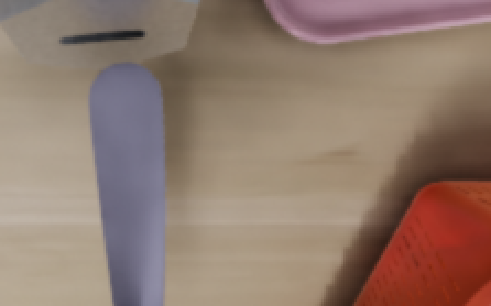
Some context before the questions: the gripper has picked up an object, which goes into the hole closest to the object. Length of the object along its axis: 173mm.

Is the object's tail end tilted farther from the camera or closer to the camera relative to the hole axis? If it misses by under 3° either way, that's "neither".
neither
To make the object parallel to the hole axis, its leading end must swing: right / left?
Left
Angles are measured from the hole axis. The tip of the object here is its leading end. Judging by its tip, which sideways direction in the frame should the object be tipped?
Left
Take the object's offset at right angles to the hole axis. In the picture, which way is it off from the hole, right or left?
right
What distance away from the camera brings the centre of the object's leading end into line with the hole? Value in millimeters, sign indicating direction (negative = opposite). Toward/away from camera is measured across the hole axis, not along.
-2
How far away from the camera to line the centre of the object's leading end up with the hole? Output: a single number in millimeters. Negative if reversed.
-2
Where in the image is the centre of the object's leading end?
(125, 63)
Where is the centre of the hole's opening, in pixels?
(102, 37)
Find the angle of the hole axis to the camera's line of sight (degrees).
69°
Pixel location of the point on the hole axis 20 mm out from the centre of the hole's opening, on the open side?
(110, 117)
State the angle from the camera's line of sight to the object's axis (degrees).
72°
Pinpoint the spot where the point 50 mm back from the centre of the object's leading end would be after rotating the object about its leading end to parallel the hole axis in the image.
(143, 251)
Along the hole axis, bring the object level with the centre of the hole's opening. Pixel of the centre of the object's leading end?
(122, 38)
